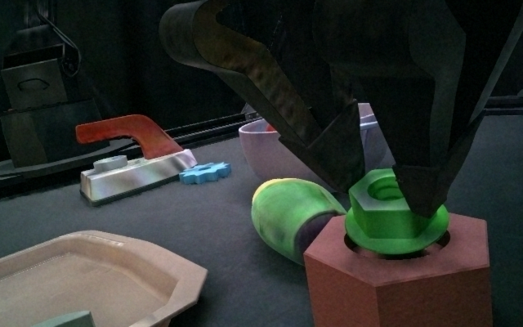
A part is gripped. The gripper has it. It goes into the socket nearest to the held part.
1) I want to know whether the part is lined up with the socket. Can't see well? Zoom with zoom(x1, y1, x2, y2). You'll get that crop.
zoom(290, 140, 470, 320)
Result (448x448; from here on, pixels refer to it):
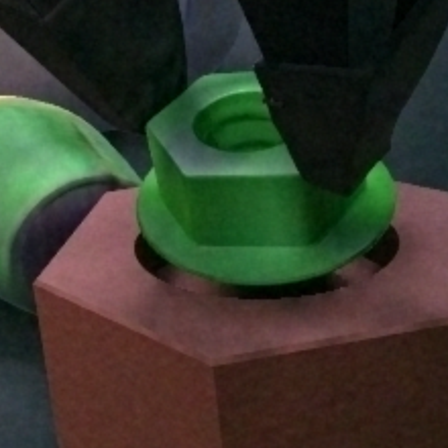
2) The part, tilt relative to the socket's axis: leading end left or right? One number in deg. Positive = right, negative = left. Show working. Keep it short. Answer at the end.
Leading end at (260, 199)
10 mm back along its center line: (251, 140)
If it were straight, that would be at (253, 129)
The difference has a component of 3.3 px left
At about 7.99 px/mm, that's 3.3 / 7.99 = 0.4 mm
Its rear end leans asin(0.4 / 10) = 2° that way, so its leading end points right
Final answer: +2
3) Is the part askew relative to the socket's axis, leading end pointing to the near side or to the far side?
Far side
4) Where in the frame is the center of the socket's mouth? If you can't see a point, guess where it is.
(261, 239)
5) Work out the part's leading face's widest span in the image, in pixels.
260 px
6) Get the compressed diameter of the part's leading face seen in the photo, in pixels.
160 px
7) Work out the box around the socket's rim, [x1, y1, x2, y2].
[134, 192, 399, 298]
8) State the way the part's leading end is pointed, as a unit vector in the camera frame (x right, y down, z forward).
[0.28, 0.84, 0.46]
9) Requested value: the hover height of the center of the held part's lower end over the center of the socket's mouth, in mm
5.8 mm
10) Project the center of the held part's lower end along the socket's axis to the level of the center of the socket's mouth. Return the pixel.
(264, 239)
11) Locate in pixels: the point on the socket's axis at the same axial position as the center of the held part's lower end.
(256, 199)
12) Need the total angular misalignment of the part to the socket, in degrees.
17°
